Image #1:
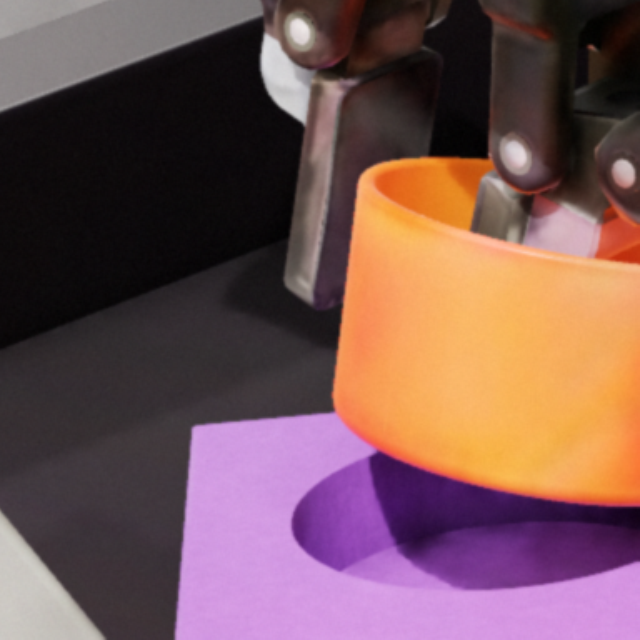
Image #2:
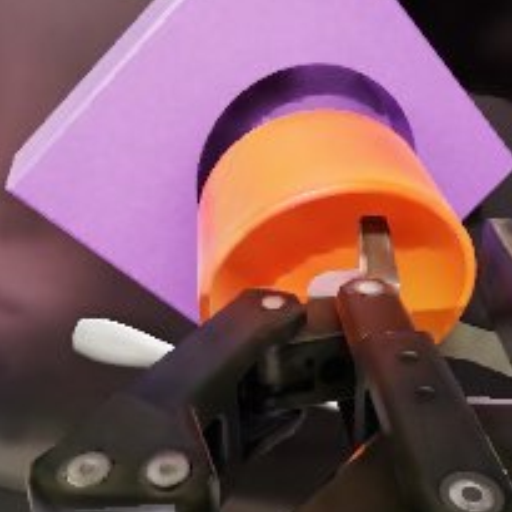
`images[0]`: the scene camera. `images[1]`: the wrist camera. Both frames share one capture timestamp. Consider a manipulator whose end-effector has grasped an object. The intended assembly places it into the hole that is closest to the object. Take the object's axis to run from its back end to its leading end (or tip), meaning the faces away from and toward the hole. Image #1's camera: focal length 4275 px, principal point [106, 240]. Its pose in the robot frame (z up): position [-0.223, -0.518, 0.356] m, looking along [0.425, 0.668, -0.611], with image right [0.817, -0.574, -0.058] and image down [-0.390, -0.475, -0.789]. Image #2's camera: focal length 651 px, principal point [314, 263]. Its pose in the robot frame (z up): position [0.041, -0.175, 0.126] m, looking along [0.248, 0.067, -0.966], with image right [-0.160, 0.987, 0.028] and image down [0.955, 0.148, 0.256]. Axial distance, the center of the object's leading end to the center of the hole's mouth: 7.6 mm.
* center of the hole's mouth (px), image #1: [503, 504]
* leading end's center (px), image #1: [531, 447]
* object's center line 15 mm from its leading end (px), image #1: [549, 344]
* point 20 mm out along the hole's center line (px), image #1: [491, 371]
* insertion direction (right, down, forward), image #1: [0.12, 0.94, 0.31]
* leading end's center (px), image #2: [312, 209]
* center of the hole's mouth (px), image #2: [312, 183]
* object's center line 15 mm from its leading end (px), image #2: [324, 247]
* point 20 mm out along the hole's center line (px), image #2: [338, 210]
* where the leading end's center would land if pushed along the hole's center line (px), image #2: [303, 199]
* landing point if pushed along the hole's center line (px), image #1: [535, 497]
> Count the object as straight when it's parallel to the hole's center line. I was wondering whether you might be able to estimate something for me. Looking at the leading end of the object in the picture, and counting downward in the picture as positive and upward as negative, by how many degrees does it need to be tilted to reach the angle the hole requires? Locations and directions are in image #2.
+14°
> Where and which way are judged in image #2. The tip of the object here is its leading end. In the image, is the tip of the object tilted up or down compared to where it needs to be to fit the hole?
up
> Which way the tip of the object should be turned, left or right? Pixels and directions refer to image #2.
It should be turned to the left.
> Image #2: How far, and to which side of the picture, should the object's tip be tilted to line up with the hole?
7° to the left
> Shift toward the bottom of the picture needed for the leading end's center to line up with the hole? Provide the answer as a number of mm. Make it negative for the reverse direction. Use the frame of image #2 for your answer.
-4.2
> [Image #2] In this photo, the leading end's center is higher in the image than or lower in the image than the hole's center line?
lower
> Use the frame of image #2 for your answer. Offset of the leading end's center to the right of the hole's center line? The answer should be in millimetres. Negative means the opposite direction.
-2.3
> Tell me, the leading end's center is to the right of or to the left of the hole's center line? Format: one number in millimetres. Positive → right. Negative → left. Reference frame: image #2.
-2.3
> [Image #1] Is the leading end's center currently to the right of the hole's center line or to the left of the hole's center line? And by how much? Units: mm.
right, 4.5 mm
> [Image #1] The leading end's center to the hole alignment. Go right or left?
left
